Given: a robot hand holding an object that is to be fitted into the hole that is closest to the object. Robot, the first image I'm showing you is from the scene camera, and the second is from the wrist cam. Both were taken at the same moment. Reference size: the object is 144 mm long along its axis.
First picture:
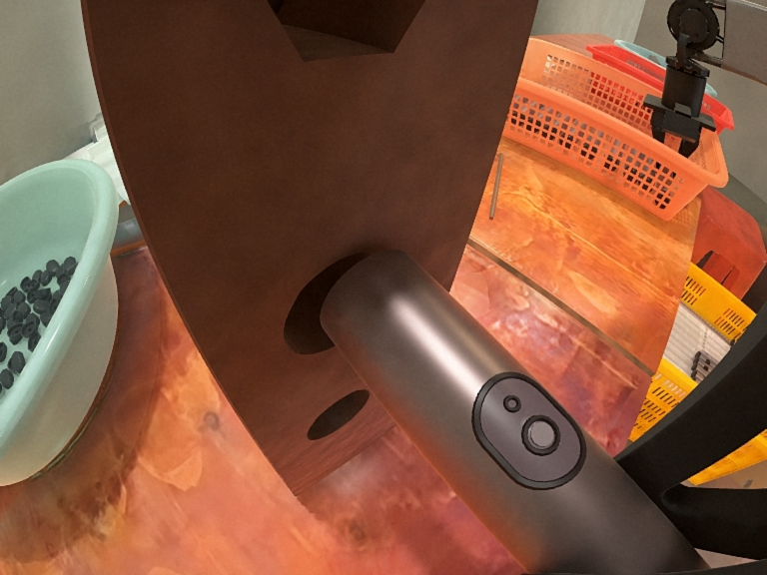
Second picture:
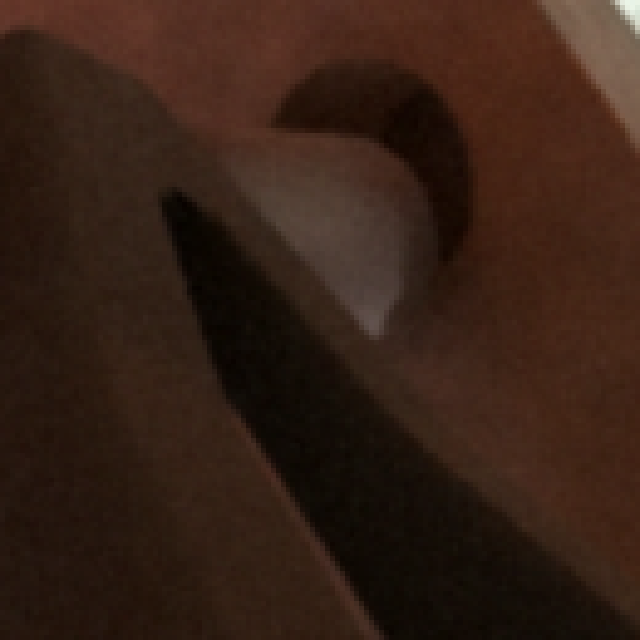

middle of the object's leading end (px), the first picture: (368, 295)
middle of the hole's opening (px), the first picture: (340, 307)
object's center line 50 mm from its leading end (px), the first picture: (549, 494)
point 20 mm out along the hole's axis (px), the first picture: (402, 374)
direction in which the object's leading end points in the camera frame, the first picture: [-0.60, -0.64, 0.49]
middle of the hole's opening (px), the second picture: (362, 177)
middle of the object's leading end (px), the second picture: (344, 235)
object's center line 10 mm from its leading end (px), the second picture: (309, 239)
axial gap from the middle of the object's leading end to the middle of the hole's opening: 4.1 mm
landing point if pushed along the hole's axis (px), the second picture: (358, 233)
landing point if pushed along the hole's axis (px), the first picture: (356, 282)
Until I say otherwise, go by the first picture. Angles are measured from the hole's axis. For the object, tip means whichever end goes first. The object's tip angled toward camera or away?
away
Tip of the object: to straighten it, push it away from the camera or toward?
Toward
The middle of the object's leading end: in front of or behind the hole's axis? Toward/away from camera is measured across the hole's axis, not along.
in front
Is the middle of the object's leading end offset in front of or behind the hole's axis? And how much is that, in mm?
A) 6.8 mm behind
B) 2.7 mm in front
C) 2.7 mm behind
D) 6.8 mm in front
B
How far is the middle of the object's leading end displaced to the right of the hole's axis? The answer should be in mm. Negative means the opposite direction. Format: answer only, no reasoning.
5.9
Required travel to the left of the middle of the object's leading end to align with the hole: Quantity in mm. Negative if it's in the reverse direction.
5.9
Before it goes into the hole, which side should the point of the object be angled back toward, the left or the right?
It should be angled back toward the left.
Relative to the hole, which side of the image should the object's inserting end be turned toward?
Left
